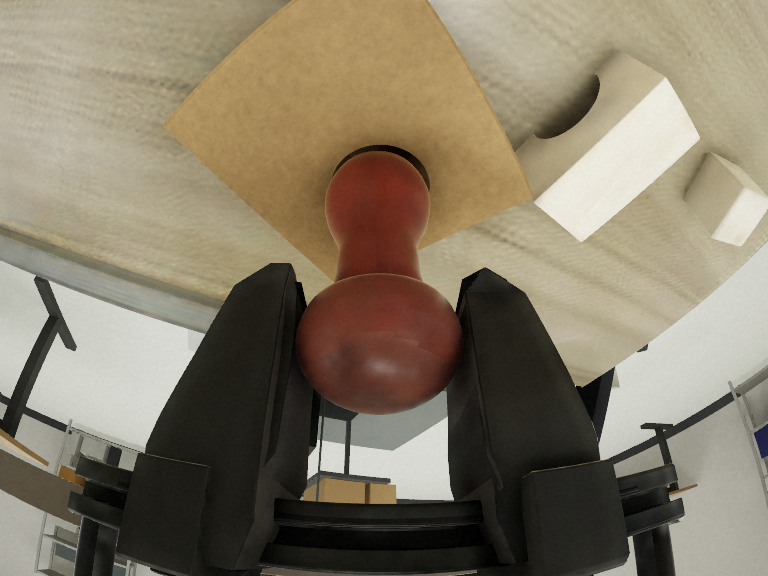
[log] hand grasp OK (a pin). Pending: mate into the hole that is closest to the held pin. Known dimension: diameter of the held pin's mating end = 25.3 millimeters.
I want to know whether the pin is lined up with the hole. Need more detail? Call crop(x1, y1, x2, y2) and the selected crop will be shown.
crop(170, 10, 560, 400)
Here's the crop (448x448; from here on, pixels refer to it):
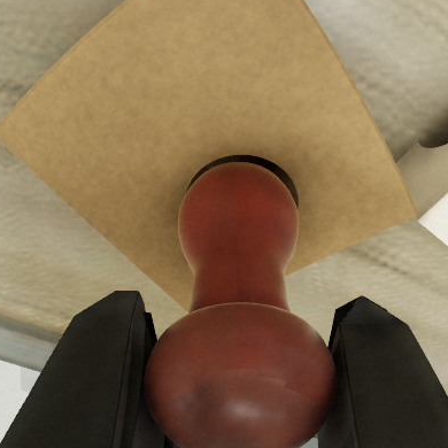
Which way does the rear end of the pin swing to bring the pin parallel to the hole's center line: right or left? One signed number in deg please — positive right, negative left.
-1
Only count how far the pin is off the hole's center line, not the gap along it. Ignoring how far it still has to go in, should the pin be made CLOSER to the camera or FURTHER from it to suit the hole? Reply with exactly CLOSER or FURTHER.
FURTHER
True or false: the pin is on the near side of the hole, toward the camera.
True
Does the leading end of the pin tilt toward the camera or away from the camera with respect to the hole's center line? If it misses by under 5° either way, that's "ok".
ok
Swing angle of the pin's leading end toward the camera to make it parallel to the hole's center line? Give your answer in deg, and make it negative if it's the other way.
1
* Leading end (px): (238, 206)
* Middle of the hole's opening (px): (241, 205)
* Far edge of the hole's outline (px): (240, 248)
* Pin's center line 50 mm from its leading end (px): (240, 403)
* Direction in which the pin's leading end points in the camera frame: [-0.02, -0.74, 0.67]
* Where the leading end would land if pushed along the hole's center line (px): (238, 198)
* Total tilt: 1°
